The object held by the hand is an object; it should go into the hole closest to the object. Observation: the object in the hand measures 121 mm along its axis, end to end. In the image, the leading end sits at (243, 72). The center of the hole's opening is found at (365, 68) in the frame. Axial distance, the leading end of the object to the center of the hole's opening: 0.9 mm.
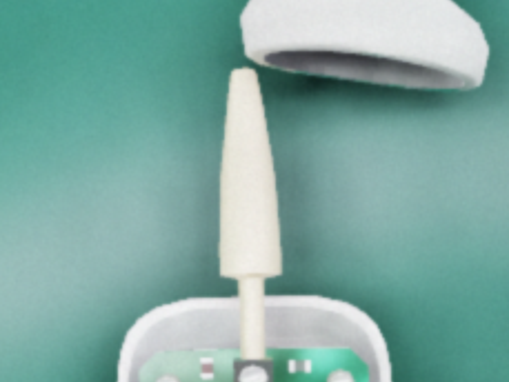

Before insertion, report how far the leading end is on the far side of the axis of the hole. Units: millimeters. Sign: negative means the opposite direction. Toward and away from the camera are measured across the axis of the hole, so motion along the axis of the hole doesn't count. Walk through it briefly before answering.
Leading end at (243, 72), hole at (365, 68)
Gap along the axis ≈ 0.9 mm
Pushed straight in, it lands at (244, 65)
Its miss has a component of 6.5 px away from the camera
Scale that way ≈ 2.61 px/mm
Offset = 6.5 / 2.61 = 2.5 mm
Answer: 2.5
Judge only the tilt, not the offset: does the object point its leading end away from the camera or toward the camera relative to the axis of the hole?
Away
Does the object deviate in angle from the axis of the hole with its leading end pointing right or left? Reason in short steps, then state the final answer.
Leading end at (243, 72)
30 mm back along its center line: (252, 322)
If it were straight, that would be at (230, 320)
The difference has a component of 24.3 px right
At about 8.72 px/mm, that's 24.3 / 8.72 = 2.8 mm
Its tail end leans asin(2.8 / 30) = 5° that way, so its leading end points left
Answer: Left
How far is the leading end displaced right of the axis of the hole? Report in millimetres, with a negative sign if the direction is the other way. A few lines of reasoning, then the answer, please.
Leading end at (243, 72), hole at (365, 68)
Gap along the axis ≈ 0.9 mm
Pushed straight in, it lands at (244, 65)
Its miss has a component of 122.1 px left
Scale that way ≈ 9.17 px/mm
Offset = 122.1 / 9.17 = 13.3 mm
Answer: -13.3
